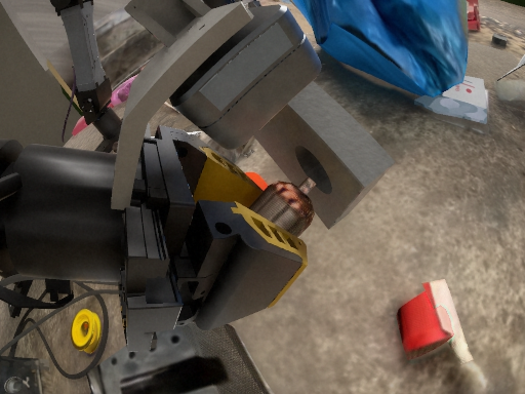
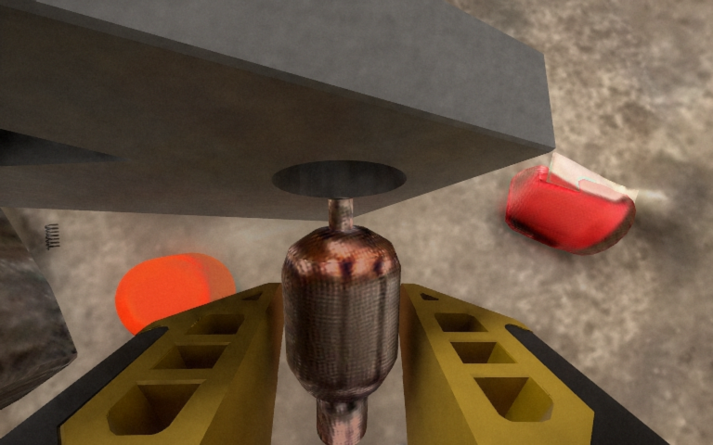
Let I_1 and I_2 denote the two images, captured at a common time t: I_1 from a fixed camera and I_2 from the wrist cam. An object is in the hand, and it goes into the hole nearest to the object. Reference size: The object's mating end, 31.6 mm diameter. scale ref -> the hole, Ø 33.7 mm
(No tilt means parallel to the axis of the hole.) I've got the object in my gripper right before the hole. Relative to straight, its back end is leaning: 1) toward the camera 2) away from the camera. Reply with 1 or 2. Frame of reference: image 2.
2
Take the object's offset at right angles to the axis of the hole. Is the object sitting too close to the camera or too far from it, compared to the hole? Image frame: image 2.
Too far
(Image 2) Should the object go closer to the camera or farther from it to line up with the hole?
Closer
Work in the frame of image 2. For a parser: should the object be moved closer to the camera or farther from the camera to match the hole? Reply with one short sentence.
It should be moved closer to the camera.
